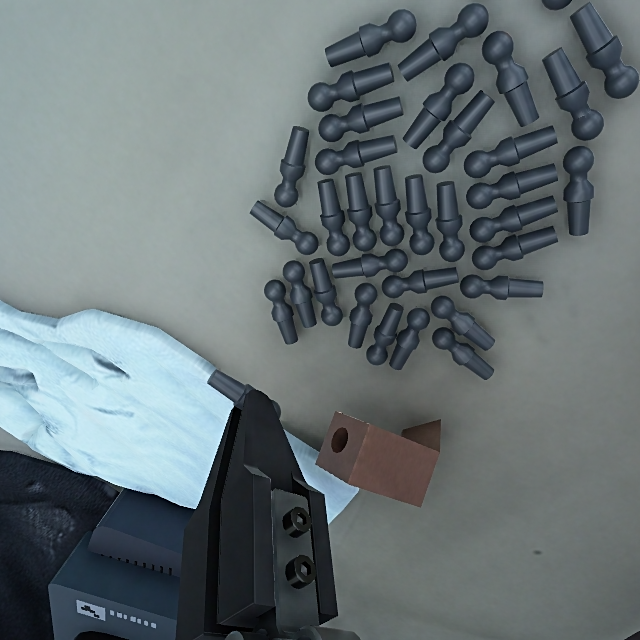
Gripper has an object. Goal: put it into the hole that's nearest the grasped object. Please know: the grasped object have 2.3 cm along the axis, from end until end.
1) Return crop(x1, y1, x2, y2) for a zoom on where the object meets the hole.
crop(130, 300, 390, 560)
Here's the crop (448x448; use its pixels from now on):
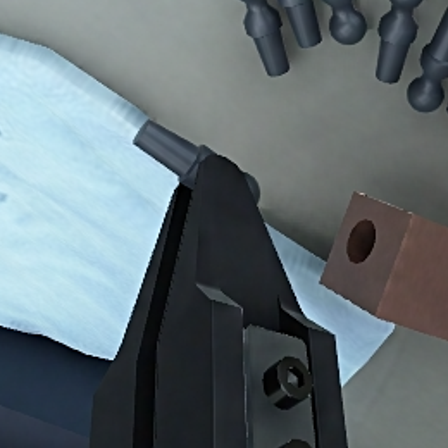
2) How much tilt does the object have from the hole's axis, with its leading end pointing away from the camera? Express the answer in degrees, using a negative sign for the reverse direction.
-10
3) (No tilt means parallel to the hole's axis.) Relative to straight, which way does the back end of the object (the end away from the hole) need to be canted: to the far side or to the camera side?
Camera side
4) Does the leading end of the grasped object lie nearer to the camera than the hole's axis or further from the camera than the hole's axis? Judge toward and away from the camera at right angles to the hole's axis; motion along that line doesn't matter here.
Nearer
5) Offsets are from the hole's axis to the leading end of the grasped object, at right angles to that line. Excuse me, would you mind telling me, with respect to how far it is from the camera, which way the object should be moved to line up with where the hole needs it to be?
Farther from the camera
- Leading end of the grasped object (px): [256, 204]
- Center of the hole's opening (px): [361, 241]
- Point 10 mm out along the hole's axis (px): [317, 225]
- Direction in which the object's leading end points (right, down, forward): [0.78, 0.56, 0.29]
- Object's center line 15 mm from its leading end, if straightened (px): [179, 175]
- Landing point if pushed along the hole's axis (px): [367, 245]
